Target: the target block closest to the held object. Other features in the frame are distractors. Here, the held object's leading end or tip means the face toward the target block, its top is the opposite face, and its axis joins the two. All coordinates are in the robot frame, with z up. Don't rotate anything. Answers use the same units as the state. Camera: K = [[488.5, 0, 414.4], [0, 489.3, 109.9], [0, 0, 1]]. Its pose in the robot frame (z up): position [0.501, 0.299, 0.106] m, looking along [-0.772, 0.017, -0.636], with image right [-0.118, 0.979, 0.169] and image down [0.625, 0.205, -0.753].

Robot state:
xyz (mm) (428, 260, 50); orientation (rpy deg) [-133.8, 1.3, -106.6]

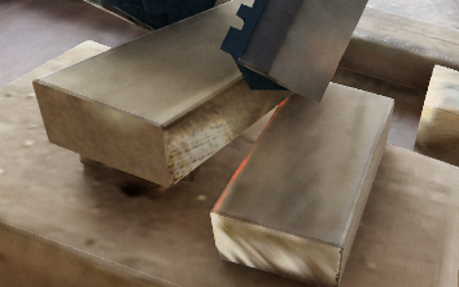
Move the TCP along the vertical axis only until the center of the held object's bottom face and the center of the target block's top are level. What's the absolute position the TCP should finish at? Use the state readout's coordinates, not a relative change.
(428, 260, 45)

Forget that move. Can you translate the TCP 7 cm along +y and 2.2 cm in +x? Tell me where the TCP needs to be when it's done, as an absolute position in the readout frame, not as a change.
(450, 330, 50)
